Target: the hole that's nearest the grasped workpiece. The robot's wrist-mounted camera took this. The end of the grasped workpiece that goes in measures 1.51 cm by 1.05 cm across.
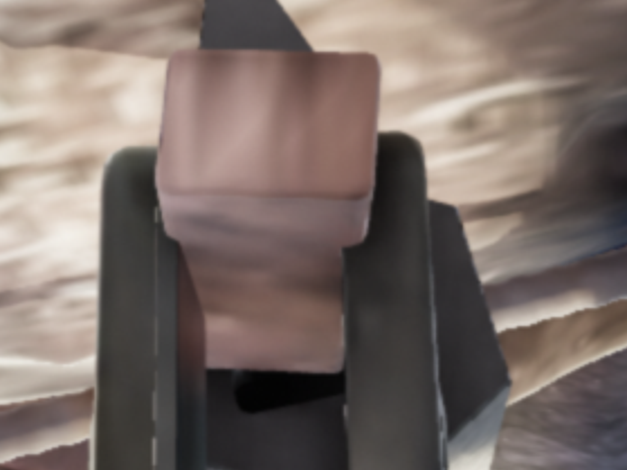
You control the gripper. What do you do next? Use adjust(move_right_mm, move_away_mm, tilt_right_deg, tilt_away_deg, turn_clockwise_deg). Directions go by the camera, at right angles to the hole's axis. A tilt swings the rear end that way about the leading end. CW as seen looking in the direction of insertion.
adjust(4.8, 0.4, -1, 8, -15)
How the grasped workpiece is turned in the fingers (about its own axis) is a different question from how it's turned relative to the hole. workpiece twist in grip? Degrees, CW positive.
+4°
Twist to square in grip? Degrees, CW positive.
-4°
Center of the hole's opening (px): [320, 324]
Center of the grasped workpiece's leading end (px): [269, 320]
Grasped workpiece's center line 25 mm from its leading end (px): [265, 244]
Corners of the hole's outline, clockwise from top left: [209, 277], [396, 237], [436, 373], [239, 416]
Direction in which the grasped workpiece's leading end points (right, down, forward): [0.06, 0.41, 0.91]
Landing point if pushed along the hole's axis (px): [270, 331]
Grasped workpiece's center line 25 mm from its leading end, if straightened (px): [259, 206]
